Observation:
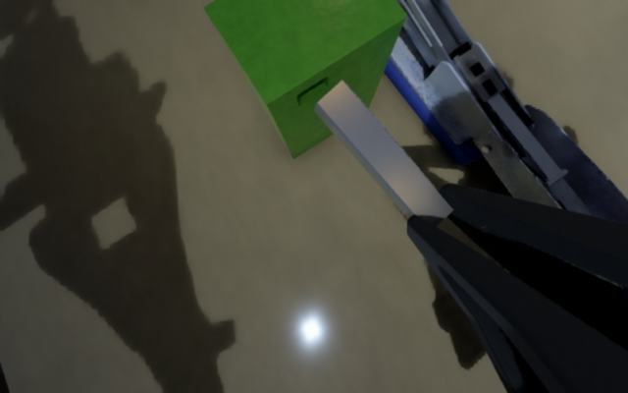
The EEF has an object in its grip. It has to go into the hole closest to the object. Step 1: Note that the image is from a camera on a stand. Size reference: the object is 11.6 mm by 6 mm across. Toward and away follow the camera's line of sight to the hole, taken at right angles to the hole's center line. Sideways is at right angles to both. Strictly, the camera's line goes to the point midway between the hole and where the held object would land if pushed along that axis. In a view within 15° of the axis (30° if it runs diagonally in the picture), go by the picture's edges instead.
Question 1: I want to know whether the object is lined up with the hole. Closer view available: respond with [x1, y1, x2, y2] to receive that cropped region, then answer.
[250, 0, 470, 220]
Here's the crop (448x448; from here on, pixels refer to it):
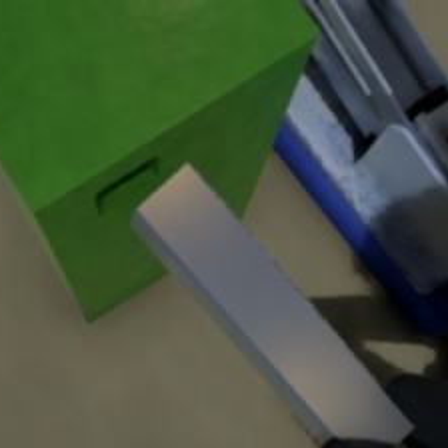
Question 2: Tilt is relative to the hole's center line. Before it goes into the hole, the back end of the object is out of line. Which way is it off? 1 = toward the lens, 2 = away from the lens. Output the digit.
2
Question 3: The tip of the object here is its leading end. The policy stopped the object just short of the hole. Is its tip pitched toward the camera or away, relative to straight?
Its tip is pitched toward the camera.
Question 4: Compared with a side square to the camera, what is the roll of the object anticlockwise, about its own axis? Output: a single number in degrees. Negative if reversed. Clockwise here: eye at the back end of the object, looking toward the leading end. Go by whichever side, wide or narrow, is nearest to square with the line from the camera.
-21
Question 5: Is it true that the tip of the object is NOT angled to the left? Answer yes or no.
no
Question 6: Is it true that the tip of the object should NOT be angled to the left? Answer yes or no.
yes
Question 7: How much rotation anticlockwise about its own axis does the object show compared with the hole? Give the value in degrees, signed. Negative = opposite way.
-1
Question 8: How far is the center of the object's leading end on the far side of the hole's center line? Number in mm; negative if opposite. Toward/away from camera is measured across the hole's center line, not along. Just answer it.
-4.4
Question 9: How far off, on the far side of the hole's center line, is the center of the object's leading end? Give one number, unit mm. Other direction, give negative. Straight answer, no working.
-4.4
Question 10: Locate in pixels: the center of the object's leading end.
(159, 194)
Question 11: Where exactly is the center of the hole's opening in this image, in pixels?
(128, 186)
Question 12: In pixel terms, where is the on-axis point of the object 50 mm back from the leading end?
(367, 433)
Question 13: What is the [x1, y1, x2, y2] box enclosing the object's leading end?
[130, 159, 191, 226]
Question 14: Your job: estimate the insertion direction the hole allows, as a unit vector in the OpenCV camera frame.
[-0.54, -0.84, 0.11]
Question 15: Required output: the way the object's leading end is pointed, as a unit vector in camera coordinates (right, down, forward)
[-0.67, -0.74, -0.07]
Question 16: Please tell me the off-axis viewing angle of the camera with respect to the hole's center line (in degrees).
63°
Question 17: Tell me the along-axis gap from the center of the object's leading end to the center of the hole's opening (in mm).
6.6 mm
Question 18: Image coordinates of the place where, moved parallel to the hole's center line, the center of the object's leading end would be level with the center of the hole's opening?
(136, 160)
